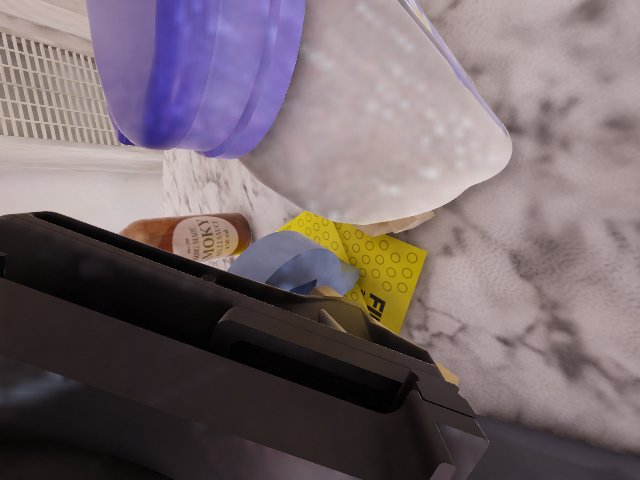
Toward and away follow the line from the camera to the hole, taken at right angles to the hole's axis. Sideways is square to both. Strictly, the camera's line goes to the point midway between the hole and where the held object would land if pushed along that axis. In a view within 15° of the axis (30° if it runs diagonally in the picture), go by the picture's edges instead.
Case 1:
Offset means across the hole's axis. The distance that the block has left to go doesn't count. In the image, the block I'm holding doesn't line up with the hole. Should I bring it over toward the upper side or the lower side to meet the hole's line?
lower
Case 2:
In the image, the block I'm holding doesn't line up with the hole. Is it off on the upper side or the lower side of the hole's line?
upper
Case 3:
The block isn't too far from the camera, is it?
Yes, it is.
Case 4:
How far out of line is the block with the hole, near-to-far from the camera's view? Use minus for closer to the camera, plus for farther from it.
+5.5 mm
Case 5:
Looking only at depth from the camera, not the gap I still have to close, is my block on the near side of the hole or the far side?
It's on the far side.
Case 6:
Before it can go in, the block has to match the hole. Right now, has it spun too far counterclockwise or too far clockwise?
clockwise
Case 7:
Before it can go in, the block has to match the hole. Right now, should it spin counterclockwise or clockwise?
counterclockwise
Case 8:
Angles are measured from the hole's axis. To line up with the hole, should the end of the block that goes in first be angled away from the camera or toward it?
away
